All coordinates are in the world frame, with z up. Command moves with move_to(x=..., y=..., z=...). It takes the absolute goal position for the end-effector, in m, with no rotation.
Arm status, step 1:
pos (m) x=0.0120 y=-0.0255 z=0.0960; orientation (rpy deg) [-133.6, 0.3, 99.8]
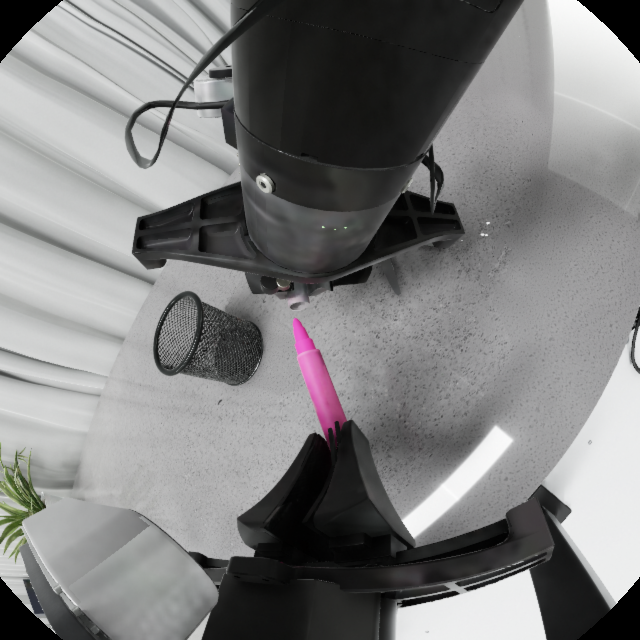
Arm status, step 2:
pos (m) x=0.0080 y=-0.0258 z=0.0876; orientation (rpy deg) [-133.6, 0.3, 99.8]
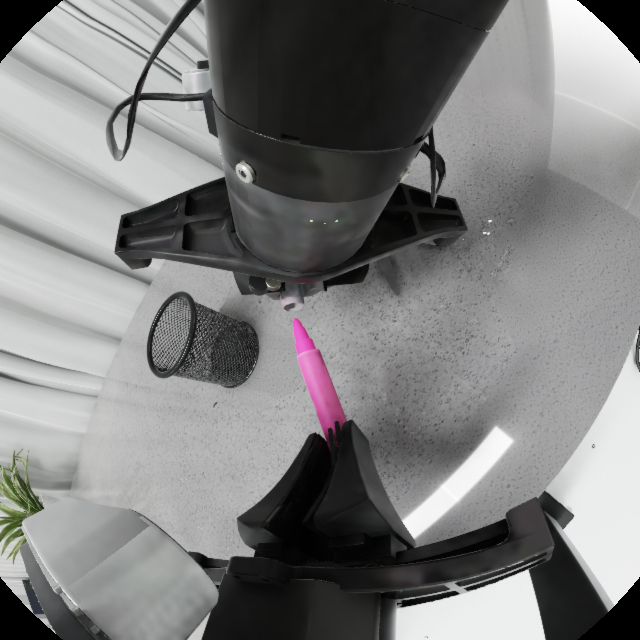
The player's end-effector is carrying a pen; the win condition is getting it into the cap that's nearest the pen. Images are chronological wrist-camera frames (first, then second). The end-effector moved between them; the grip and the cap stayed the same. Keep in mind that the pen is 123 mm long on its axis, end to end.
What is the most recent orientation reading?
[-133.6, 0.3, 99.8]
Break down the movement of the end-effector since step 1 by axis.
x=-0.0040 y=-0.0003 z=-0.0084
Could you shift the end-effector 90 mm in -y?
move_to(x=0.0080, y=-0.1158, z=0.0876)
